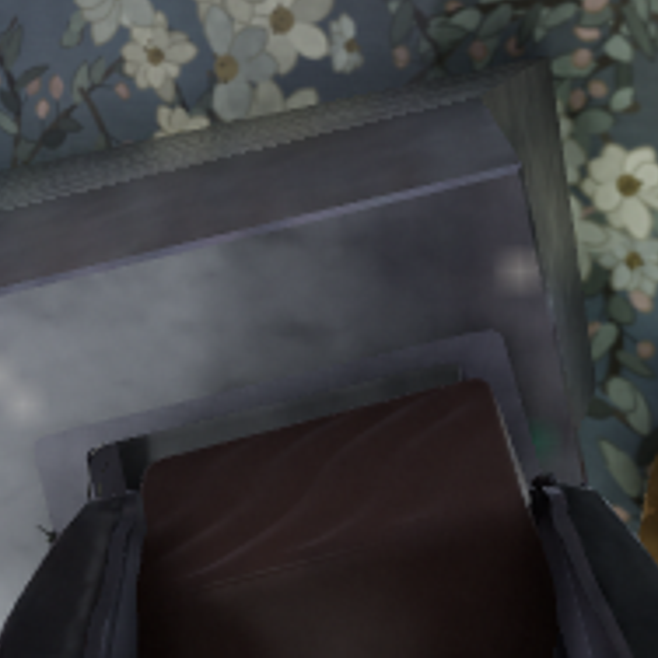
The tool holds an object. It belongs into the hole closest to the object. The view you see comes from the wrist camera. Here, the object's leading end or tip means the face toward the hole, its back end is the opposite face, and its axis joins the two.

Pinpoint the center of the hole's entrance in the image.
(294, 493)

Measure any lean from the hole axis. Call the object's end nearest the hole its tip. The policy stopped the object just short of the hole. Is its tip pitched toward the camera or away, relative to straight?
Its tip is pitched away from the camera.

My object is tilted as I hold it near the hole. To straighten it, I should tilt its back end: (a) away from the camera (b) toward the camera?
a

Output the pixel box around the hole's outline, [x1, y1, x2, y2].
[74, 357, 509, 625]

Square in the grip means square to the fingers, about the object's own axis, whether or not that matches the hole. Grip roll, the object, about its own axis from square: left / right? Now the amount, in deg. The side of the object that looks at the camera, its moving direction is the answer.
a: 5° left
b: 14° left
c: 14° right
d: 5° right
b

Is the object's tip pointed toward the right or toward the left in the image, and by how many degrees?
Toward the right, 3°

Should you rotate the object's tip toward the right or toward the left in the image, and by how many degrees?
Toward the left, 3°

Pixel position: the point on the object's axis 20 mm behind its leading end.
(340, 636)

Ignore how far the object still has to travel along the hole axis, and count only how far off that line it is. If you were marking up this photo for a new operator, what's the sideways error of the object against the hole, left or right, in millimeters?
Right, 4.0 mm

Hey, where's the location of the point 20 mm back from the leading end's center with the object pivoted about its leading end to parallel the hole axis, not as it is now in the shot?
(356, 649)

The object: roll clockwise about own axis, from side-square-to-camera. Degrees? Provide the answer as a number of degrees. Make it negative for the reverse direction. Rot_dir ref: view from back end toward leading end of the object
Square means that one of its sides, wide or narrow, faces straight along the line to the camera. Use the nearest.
-14

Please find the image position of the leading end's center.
(336, 482)

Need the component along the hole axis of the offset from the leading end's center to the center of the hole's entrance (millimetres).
3.1 mm

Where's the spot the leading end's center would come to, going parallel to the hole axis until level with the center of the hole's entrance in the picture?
(334, 461)

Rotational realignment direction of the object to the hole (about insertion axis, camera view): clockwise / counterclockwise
clockwise

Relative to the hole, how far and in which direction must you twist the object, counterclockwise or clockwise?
Twist it 3° clockwise.

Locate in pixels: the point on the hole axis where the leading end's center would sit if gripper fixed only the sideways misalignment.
(295, 515)

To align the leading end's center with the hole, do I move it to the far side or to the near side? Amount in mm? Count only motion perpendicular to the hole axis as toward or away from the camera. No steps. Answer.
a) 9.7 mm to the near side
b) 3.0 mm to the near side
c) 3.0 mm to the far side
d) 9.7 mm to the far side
c

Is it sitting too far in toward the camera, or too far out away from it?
Too far in toward the camera
